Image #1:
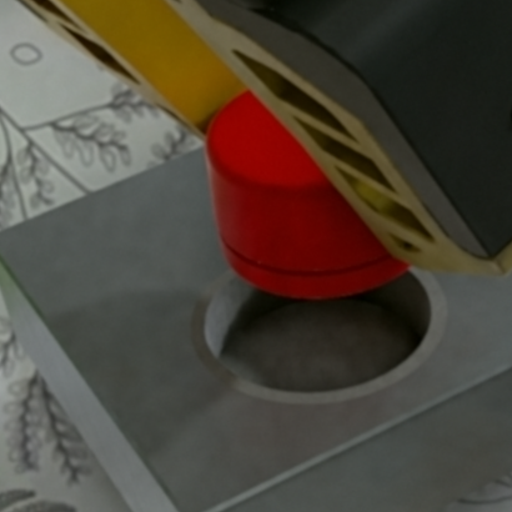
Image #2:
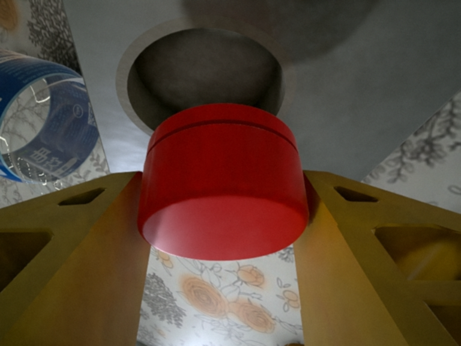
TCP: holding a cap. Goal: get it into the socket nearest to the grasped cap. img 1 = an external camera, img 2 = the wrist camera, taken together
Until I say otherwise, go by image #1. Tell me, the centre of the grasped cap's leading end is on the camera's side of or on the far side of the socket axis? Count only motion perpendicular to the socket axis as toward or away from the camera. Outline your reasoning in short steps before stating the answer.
Image #1: leading end at [327, 228], socket at [316, 314]
Image #2: leading end at [223, 157], socket at [208, 100]
Let g be the gap along the axis, d the offset away from image #1's camera, and s the offset to the right in image #1
s ≈ 2.3 mm
In image #1 it looks 11.7 mm out along the axis: 0.77 g + 0.64 d - 0.01 s = 11.7
In image #2 it looks 2.9 mm across the axis (right is positive): 0.8 d - 0.6 s = 2.9
Solving: g = 10.8 mm, d = 5.3 mm
=> far side
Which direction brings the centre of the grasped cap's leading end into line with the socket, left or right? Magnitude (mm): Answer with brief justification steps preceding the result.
Leading end at [327, 228], socket at [316, 314]
Gap along the axis ≈ 10.7 mm
Pushed straight in, it lands at [330, 289]
Its miss has a component of 16.1 px right
Scale that way ≈ 7.02 px/mm
Offset = 16.1 / 7.02 = 2.3 mm
=> left, 2.3 mm
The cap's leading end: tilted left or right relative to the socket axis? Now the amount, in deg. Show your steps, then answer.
Leading end at [327, 228]
10 mm back along its center line: [321, 166]
If it were straight, that would be at [323, 164]
The difference has a component of 1.9 px left
At about 7.71 px/mm, that's 1.9 / 7.71 = 0.2 mm
Its tail end leans asin(0.2 / 10) = 1° that way, so its leading end points right
=> right, 1 degree
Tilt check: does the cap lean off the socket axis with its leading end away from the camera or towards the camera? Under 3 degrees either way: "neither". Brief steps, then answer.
Leading end at [327, 228]
10 mm back along its center line: [321, 166]
If it were straight, that would be at [323, 164]
The difference has a component of 1.3 px towards the camera
At about 4.21 px/mm, that's 1.3 / 4.21 = 0.3 mm
Its tail end leans asin(0.3 / 10) = 2° that way, so its leading end points away from the camera
=> neither
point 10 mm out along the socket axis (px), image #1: [312, 257]
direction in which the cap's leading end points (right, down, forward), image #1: [0.18, 0.63, 0.75]
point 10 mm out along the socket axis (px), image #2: [208, 138]
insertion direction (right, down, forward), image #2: [-0.04, -0.85, 0.53]
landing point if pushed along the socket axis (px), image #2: [221, 117]
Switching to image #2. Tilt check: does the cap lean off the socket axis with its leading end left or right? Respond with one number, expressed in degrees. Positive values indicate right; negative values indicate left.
0
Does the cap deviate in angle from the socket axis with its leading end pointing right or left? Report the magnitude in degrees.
0 degrees
